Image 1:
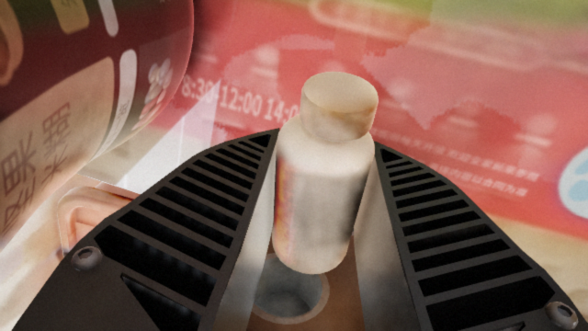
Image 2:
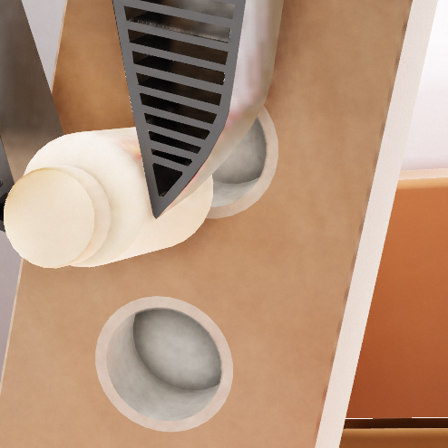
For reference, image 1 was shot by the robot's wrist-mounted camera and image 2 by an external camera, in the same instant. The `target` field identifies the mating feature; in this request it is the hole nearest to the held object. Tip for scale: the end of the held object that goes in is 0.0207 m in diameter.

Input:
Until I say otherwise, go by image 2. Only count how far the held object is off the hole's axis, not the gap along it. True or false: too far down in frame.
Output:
True
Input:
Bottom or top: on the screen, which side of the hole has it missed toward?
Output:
bottom
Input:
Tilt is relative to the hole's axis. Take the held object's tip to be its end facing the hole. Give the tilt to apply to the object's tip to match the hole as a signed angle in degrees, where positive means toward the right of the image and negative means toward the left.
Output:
-2°
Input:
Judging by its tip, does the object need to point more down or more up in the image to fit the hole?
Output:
up
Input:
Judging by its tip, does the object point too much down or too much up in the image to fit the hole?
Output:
down
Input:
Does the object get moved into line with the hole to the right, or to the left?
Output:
right
